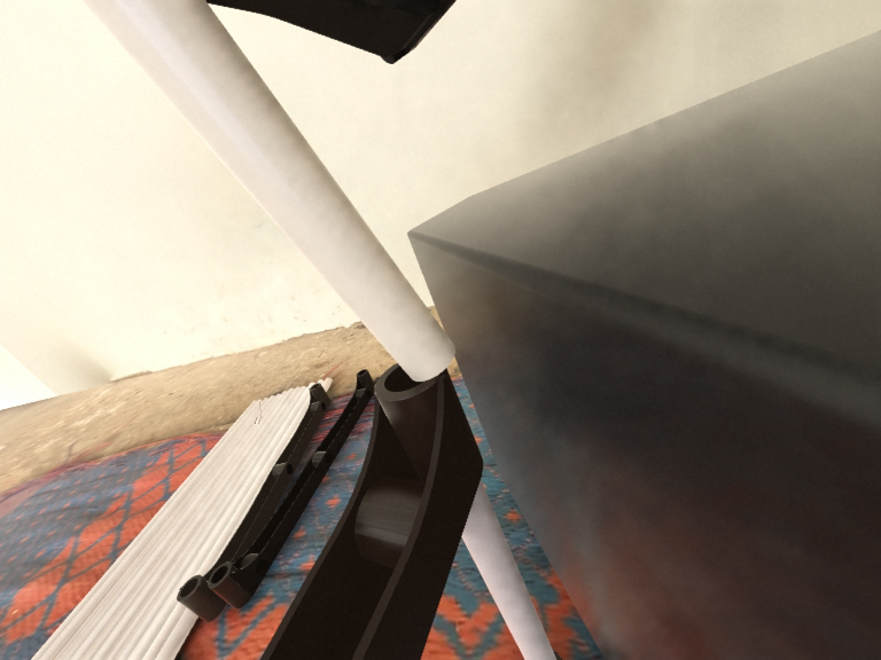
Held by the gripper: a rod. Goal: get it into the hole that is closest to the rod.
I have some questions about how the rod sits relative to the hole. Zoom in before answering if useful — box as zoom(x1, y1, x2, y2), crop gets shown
zoom(240, 130, 530, 420)
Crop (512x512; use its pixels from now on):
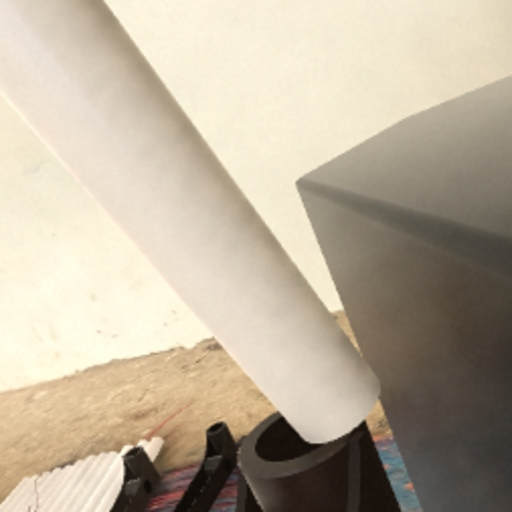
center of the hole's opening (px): [298, 432]
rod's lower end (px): [339, 406]
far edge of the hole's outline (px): [291, 411]
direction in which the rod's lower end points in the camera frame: [0.52, 0.72, 0.46]
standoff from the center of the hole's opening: 2.9 mm
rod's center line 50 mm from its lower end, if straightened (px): [171, 14]
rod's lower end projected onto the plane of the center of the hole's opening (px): [346, 422]

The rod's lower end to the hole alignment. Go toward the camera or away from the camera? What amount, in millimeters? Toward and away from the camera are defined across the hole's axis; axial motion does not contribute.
away, 3.3 mm

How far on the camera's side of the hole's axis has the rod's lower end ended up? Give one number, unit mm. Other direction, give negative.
3.3

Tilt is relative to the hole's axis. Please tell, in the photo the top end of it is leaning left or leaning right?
left

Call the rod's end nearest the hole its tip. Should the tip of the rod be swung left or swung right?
It should be swung left.

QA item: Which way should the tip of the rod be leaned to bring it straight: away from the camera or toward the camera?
The tip should be leaned 2° toward the camera.

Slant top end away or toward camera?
away
